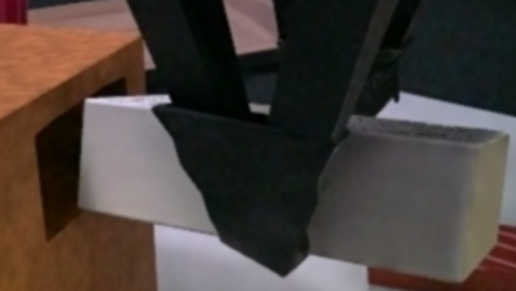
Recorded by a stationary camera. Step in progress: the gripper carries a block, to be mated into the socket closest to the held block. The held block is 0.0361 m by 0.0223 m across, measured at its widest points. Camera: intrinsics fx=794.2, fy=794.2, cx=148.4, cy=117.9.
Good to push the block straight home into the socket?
No. Swing the block's tail end 4° farther from the camera, pivoting on its leading end. Turn it 17° counterclockwise, as seen from its tail end. Move the block 2 mm down in the image and 7 mm closer to the camera. Then push it straight in.
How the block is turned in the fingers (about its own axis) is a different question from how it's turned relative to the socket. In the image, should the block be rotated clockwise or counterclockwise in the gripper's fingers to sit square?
counterclockwise
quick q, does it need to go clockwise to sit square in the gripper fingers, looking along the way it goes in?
no
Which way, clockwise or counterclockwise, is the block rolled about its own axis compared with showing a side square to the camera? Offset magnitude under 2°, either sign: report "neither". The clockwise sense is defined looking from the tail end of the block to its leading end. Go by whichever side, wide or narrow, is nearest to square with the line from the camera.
counterclockwise
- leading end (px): (124, 146)
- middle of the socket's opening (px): (88, 152)
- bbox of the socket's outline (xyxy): [33, 72, 132, 243]
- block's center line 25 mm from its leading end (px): (233, 162)
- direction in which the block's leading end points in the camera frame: [-0.87, -0.11, 0.47]
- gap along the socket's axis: 5 mm
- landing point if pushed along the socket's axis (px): (105, 144)
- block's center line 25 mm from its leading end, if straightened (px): (236, 161)
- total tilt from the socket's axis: 4°
